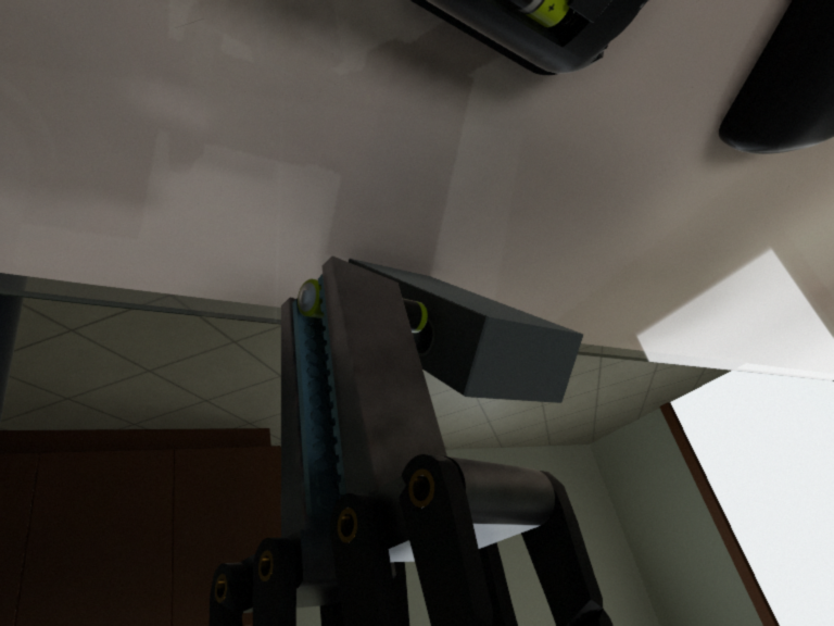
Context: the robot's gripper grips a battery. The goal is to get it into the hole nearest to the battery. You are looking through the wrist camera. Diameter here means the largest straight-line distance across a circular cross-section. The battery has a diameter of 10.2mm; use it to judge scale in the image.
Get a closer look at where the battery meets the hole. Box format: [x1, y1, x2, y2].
[360, 260, 490, 390]
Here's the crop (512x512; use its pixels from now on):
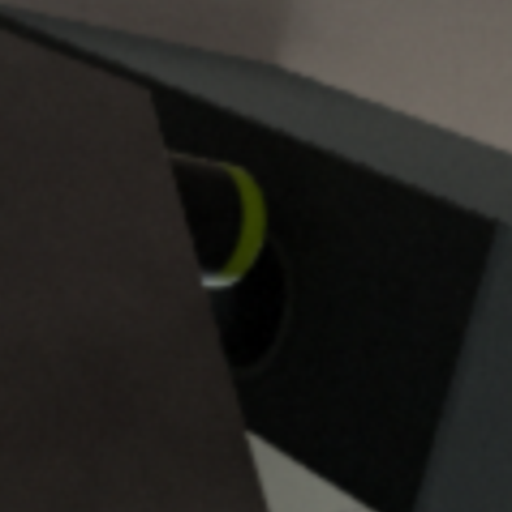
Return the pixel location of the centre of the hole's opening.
(245, 302)
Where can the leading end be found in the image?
(223, 227)
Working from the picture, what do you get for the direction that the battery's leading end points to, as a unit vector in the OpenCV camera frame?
[0.69, 0.13, 0.72]
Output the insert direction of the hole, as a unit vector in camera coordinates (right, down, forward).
[0.81, 0.14, 0.57]
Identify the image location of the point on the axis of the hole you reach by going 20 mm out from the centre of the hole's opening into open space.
(39, 274)
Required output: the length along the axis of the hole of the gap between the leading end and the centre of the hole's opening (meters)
0.0033
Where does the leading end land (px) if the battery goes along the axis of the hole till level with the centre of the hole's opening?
(255, 232)
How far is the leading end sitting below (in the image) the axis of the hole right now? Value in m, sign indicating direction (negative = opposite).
-0.0060
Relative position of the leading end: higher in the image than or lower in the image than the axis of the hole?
higher
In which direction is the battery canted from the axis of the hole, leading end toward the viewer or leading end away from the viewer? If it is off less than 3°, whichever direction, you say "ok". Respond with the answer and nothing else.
away
